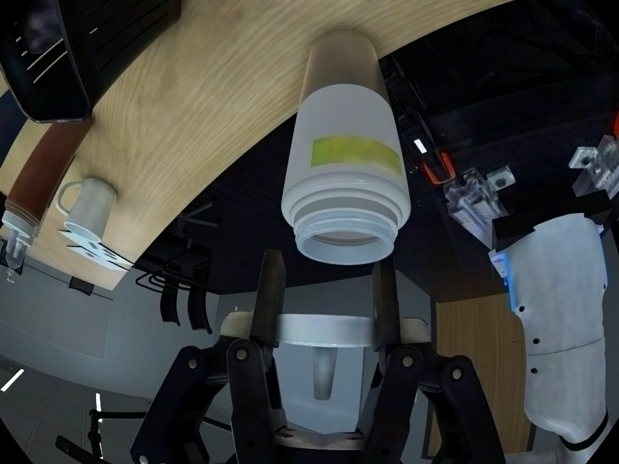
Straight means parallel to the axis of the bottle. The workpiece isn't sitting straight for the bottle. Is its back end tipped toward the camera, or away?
Away
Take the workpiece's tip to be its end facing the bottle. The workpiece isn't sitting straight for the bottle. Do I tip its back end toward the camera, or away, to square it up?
Toward
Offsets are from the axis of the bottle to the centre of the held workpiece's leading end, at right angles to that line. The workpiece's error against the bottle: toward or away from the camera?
Away
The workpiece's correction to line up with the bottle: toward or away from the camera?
Toward
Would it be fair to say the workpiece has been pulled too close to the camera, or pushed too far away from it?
pushed
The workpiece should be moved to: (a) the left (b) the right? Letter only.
b
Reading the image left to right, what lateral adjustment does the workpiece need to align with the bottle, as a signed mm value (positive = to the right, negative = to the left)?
+5.6 mm
